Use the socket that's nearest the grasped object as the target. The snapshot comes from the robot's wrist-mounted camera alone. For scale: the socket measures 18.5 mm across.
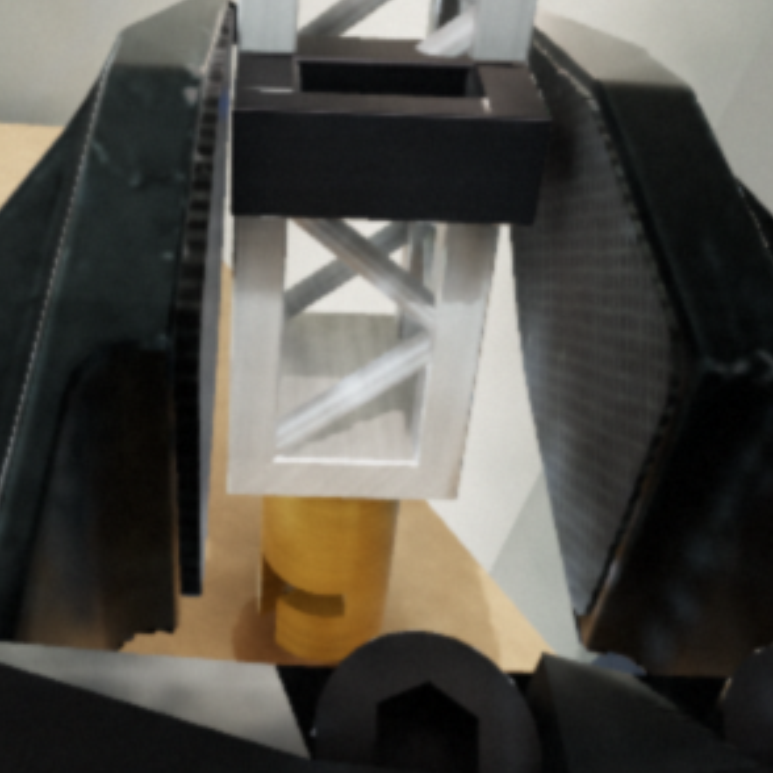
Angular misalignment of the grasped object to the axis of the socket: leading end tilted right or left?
Right
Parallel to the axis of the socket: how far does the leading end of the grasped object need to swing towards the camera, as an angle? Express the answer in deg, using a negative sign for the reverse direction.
13.5
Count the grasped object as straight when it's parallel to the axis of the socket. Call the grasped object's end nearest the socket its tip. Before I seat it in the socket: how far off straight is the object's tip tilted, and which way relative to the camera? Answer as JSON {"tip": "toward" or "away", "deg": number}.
{"tip": "away", "deg": 13.5}
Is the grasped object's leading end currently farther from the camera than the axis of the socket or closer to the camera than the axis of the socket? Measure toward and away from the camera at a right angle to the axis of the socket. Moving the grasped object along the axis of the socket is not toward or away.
Farther
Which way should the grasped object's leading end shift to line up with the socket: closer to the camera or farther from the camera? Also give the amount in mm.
Closer, 2.1 mm
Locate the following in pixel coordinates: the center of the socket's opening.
(307, 653)
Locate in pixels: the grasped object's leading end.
(321, 606)
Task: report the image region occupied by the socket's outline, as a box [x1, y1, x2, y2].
[231, 591, 382, 723]
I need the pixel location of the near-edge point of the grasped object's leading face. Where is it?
(301, 662)
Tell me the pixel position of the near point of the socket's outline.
(283, 711)
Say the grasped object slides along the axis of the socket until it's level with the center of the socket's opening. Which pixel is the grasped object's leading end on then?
(308, 638)
